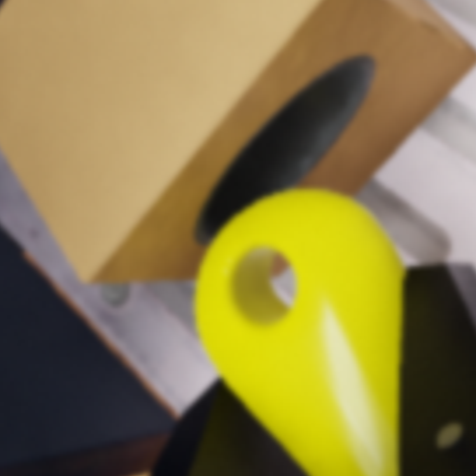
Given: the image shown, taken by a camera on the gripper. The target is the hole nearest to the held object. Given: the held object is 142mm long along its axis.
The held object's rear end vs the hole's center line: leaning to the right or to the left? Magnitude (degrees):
left, 5°
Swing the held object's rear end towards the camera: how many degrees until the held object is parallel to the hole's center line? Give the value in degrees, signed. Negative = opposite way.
10
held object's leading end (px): (242, 213)
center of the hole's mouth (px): (283, 155)
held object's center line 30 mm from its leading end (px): (358, 397)
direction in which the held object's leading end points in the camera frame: [-0.53, -0.81, 0.26]
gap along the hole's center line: 3.6 mm
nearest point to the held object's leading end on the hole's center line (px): (297, 172)
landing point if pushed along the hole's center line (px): (229, 196)
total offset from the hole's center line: 9.8 mm
